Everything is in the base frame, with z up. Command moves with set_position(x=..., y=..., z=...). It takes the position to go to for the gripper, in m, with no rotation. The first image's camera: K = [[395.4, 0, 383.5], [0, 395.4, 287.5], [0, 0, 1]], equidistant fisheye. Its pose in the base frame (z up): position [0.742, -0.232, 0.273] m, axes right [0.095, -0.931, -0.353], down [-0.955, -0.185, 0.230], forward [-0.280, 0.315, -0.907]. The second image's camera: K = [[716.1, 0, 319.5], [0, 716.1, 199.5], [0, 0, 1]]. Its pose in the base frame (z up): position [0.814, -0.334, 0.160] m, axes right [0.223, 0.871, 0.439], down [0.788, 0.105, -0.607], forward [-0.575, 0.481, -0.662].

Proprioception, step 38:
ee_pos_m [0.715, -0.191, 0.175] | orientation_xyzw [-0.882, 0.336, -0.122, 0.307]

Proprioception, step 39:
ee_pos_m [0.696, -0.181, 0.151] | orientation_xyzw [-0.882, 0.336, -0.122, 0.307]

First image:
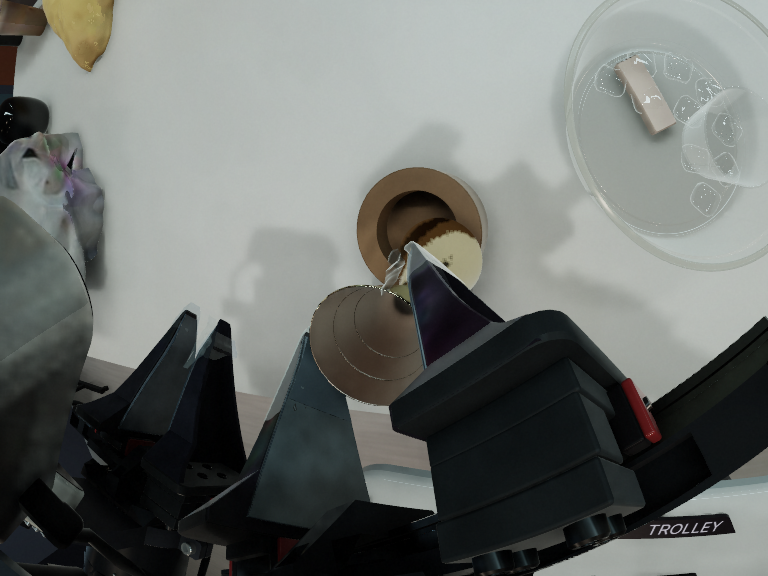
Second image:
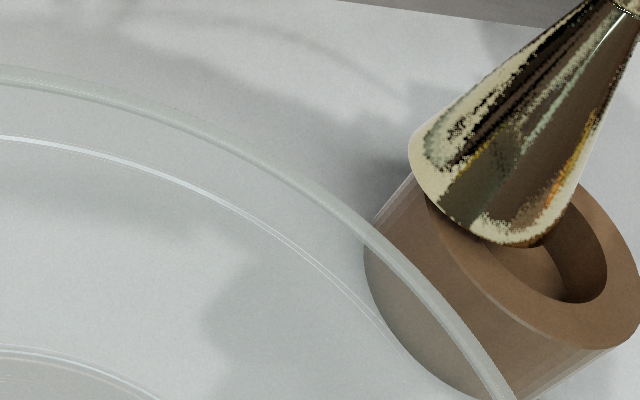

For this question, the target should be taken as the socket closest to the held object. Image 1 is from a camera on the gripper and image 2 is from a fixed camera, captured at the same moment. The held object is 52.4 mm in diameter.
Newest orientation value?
[-0.882, 0.336, -0.122, 0.307]
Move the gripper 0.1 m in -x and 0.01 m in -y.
set_position(x=0.596, y=-0.191, z=0.151)
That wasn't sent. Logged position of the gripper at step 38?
[0.715, -0.191, 0.175]
